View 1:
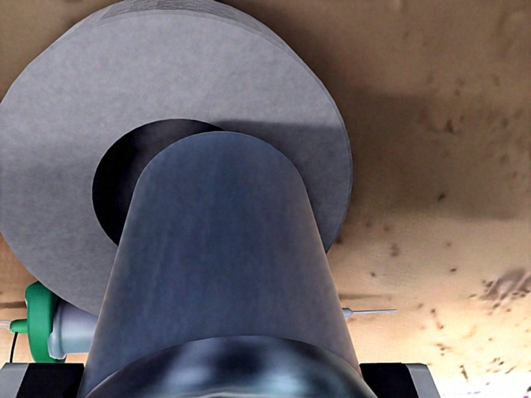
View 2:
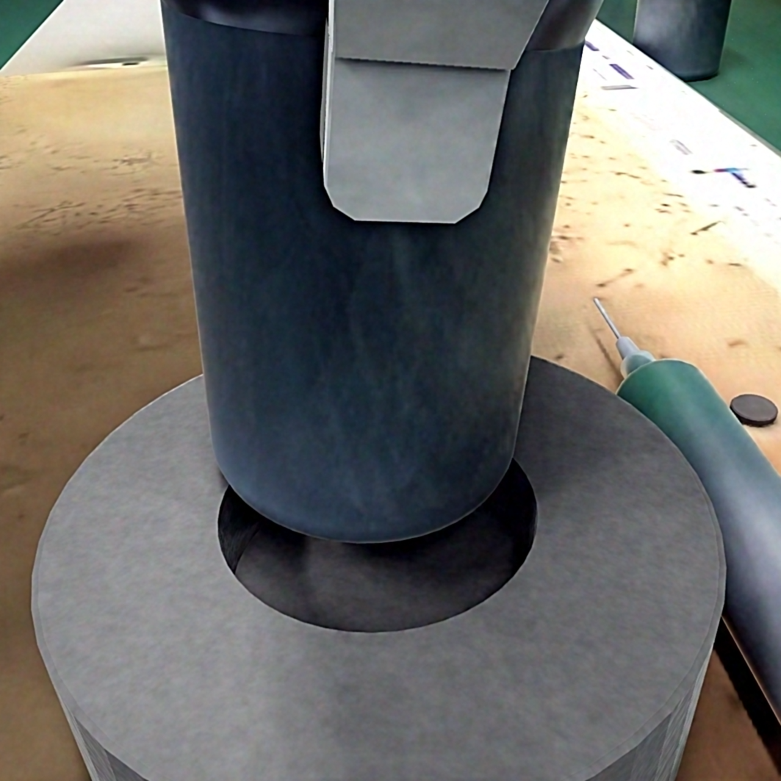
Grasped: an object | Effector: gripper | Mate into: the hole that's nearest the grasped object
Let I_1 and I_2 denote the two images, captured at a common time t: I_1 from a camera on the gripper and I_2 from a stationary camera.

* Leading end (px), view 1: [221, 205]
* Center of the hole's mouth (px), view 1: [181, 199]
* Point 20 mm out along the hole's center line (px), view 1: [181, 230]
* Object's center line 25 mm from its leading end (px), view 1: [222, 250]
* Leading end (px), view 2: [363, 438]
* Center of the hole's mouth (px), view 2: [377, 505]
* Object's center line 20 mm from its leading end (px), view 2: [366, 357]
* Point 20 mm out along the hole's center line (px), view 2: [372, 422]
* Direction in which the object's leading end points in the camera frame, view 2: [-0.04, 0.78, 0.62]
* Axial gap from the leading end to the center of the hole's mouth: 6 mm
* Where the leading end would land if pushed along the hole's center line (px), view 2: [364, 459]
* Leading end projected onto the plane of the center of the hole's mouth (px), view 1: [220, 197]
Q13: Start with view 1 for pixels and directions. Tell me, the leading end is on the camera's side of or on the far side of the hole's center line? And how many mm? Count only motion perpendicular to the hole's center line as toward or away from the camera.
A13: 0 mm
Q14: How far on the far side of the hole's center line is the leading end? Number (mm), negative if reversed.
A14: 0
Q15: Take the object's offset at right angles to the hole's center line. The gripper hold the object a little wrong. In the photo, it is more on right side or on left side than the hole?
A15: Right side
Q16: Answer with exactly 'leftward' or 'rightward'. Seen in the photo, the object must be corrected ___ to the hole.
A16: leftward
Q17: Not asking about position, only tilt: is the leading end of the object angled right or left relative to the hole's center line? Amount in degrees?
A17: 4° right
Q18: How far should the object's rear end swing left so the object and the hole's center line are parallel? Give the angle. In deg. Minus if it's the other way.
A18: -4
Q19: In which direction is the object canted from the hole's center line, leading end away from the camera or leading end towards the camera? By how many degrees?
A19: 3° towards
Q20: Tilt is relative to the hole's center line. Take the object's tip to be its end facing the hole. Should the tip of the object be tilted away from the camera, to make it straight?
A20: Yes
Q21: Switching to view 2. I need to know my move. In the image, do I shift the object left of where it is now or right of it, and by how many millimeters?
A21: Right of it, 2 mm
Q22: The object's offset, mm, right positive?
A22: -2 mm
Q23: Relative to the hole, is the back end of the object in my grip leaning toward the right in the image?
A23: Yes
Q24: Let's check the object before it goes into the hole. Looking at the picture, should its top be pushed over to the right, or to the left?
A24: Left
